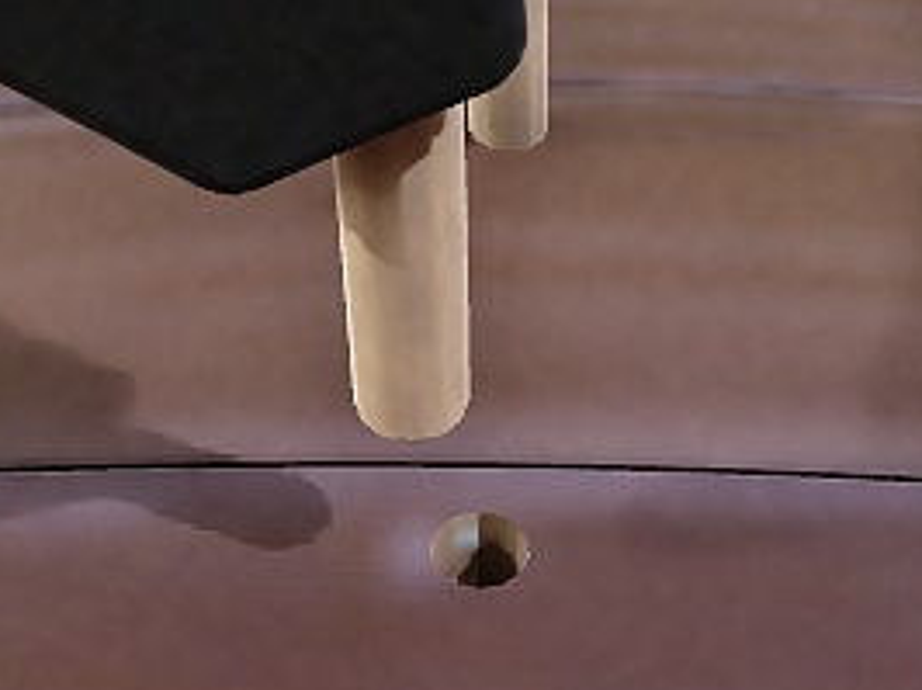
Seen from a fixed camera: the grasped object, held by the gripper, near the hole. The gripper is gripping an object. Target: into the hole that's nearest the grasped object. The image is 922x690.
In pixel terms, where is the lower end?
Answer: (412, 411)
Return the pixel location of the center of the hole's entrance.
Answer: (479, 549)
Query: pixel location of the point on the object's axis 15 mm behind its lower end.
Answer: (398, 151)
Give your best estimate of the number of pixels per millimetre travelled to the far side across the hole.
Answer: 14.0
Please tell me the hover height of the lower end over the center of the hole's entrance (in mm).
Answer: 10.5 mm
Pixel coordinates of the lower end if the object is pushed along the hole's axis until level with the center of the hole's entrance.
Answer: (418, 547)
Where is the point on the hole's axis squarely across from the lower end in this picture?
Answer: (479, 412)
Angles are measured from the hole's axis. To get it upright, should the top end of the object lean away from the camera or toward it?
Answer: toward
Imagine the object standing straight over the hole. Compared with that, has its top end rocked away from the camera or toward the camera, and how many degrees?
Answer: Away from the camera, 4.0 degrees.
